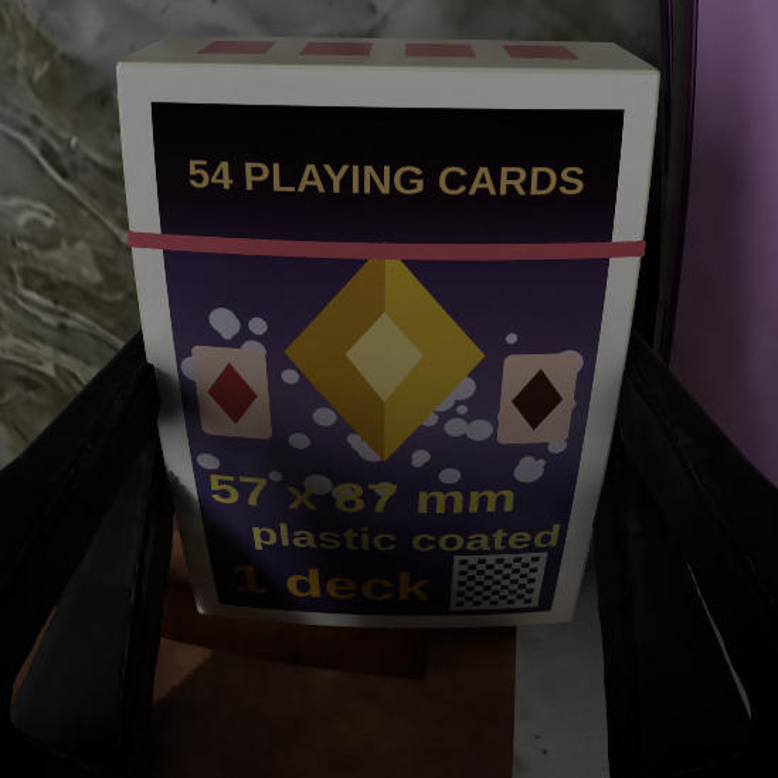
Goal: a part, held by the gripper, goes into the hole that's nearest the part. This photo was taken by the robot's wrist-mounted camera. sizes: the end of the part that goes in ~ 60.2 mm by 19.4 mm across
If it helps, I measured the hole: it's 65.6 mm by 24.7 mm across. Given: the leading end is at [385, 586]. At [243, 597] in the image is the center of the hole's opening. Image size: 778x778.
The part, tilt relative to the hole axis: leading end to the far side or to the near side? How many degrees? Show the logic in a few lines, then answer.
Leading end at [385, 586]
50 mm back along its center line: [385, 349]
If it were straight, that would be at [375, 368]
The difference has a component of 19.1 px to the far side
At about 4.7 px/mm, that's 19.1 / 4.7 = 4.1 mm
Its tail end leans asin(4.1 / 50) = 5° that way, so its leading end points to the near side
Answer: 5° to the near side
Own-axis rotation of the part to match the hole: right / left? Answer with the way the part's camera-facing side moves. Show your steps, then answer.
Across its leading end, its midline runs from [209, 574] to [563, 581]
Matched to the hole, that would run from [213, 560] to [565, 595]
So it's rolled about 6° right
Answer: Left
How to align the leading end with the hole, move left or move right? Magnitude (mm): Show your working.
Leading end at [385, 586], hole at [243, 597]
Gap along the axis ≈ 5.5 mm
Pushed straight in, it lands at [386, 603]
Its miss has a component of 140.2 px right
Scale that way ≈ 5.75 px/mm
Offset = 140.2 / 5.75 = 24.4 mm
Answer: 24.4 mm left
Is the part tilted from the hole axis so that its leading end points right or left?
Left
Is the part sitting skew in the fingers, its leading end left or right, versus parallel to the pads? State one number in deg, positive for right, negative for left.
0
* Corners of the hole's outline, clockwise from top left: [104, 514], [437, 566], [424, 679], [52, 606]
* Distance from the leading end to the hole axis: 24.9 mm
